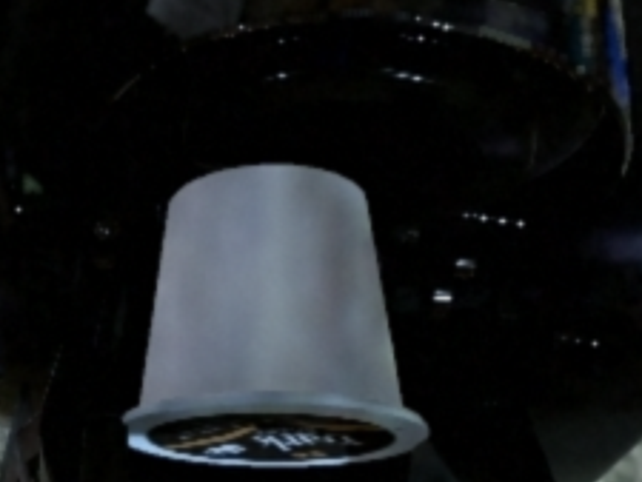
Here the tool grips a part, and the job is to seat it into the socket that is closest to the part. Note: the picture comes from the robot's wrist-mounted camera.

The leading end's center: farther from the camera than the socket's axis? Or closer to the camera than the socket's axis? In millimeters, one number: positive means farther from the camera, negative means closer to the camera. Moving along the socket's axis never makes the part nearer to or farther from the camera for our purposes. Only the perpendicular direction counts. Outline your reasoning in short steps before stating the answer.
Leading end at (265, 209), socket at (349, 163)
Gap along the axis ≈ 12.6 mm
Pushed straight in, it lands at (273, 149)
Its miss has a component of 9.2 px closer to the camera
Scale that way ≈ 2.44 px/mm
Offset = 9.2 / 2.44 = 3.8 mm
Answer: -3.8

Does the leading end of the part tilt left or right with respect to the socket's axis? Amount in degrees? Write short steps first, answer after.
Leading end at (265, 209)
30 mm back along its center line: (267, 366)
If it were straight, that would be at (246, 365)
The difference has a component of 21.7 px right
At about 5.78 px/mm, that's 21.7 / 5.78 = 3.8 mm
Its tail end leans asin(3.8 / 30) = 7° that way, so its leading end points left
Answer: 7 deg left

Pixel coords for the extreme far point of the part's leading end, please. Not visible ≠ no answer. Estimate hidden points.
(265, 247)

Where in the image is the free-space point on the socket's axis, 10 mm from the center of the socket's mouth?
(344, 212)

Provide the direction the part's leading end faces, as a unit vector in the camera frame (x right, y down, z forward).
[0.05, -0.95, 0.32]
